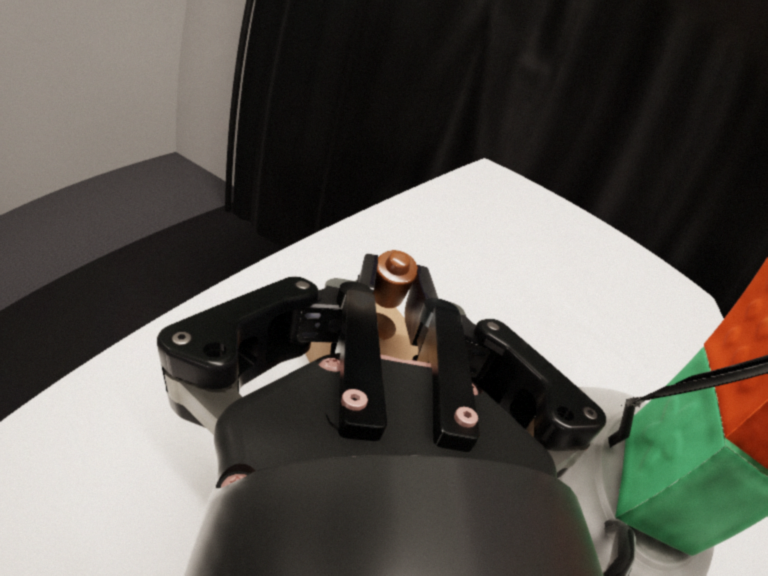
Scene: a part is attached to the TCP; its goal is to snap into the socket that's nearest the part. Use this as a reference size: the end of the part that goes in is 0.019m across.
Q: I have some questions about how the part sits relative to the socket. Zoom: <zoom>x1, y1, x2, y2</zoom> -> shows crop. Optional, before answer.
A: <zoom>300, 190, 460, 350</zoom>
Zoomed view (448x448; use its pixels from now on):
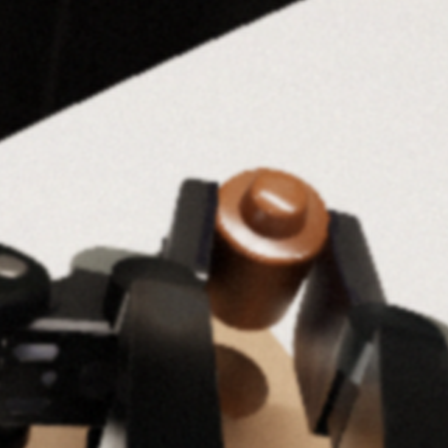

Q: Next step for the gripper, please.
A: Swing the part's top 17° away from the camera, pivoting on its bottom. Then guide it straight in.
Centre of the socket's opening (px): (216, 379)
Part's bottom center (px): (245, 292)
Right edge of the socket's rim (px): (267, 396)
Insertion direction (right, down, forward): [-0.24, 0.75, 0.61]

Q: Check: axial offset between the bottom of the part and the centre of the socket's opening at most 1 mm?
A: No
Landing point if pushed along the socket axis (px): (216, 379)
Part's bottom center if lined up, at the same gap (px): (246, 292)
